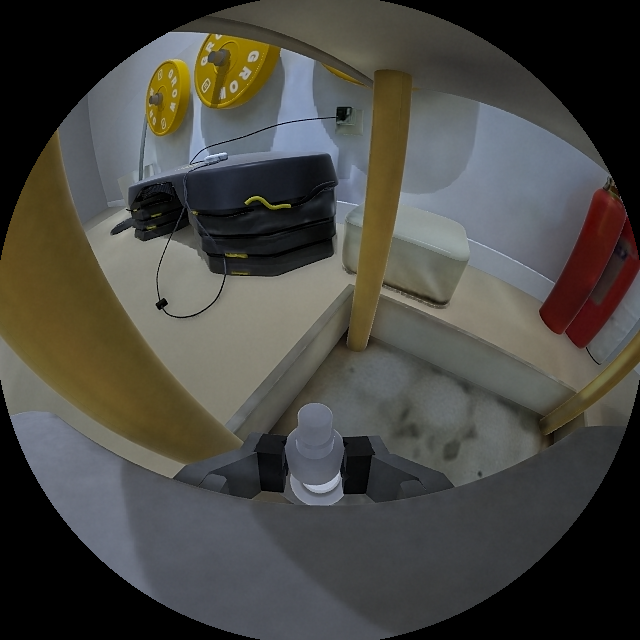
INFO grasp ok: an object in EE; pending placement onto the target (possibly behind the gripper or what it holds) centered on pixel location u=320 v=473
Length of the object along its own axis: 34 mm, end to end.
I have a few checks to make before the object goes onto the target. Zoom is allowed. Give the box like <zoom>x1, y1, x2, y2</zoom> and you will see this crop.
<zoom>220, 380, 360, 520</zoom>
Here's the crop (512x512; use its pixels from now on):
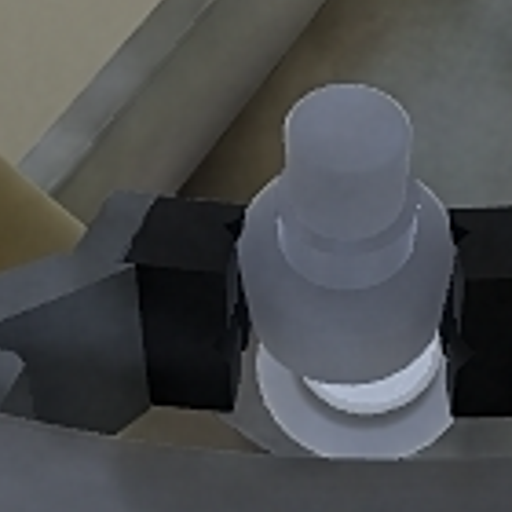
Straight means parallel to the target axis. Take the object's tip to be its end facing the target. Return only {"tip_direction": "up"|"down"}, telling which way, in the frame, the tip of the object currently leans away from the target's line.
{"tip_direction": "down"}
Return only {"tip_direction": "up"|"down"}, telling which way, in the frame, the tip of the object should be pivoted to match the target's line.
{"tip_direction": "up"}
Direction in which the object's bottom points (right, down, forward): [-0.02, 0.89, 0.46]
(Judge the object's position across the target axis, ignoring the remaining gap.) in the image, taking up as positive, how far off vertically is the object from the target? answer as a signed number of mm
+5 mm
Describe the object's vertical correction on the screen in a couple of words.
Move it down
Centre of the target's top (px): (368, 342)
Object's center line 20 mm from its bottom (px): (346, 211)
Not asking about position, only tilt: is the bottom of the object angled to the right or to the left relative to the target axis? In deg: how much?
Left, 0.8°
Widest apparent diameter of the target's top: 142 px
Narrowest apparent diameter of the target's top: 130 px
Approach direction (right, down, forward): [-0.01, 0.69, 0.72]
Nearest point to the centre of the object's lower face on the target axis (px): (368, 340)
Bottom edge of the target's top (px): (368, 409)
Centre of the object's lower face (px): (345, 300)
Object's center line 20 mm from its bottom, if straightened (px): (342, 273)
